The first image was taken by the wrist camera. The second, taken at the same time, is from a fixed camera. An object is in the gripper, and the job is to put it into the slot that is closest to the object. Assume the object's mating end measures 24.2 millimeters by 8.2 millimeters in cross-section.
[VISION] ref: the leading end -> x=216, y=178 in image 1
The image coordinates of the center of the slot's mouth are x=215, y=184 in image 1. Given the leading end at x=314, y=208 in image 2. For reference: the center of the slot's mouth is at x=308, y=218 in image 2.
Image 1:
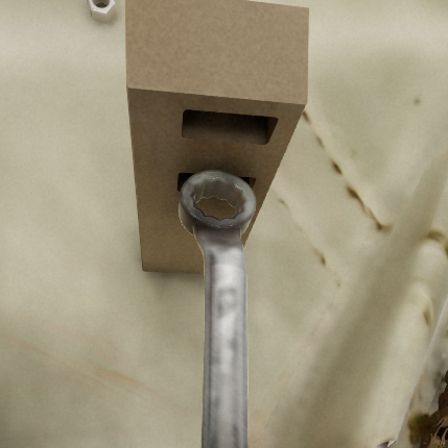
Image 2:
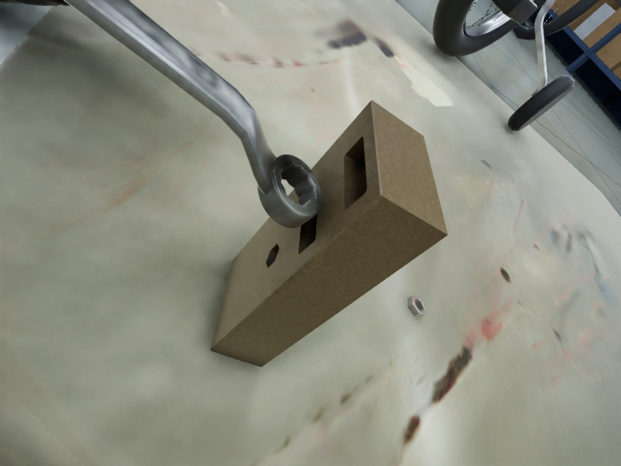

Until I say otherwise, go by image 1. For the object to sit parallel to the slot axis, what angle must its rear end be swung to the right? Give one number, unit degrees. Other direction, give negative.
0
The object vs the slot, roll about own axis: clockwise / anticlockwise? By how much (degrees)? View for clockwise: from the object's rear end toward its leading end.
1° clockwise
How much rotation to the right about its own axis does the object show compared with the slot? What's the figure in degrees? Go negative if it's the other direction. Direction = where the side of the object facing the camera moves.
1
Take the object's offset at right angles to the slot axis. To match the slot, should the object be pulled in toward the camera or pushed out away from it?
Pushed out
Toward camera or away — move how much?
4.3 mm away from the camera.
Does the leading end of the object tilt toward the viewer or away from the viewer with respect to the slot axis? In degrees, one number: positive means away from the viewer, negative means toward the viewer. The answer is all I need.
8
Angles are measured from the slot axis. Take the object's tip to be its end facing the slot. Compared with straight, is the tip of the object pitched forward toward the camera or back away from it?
The tip is pitched back away from the camera.
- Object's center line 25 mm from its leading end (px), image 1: x=216, y=252
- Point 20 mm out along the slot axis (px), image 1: x=215, y=246
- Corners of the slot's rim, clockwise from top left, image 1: x=178, y=172, x=256, y=177, x=249, y=196, x=176, y=191
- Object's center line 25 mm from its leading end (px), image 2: x=249, y=161
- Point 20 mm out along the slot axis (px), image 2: x=253, y=189
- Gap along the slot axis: 0.9 mm
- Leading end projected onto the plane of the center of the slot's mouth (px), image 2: x=316, y=209
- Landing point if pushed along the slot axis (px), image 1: x=216, y=175
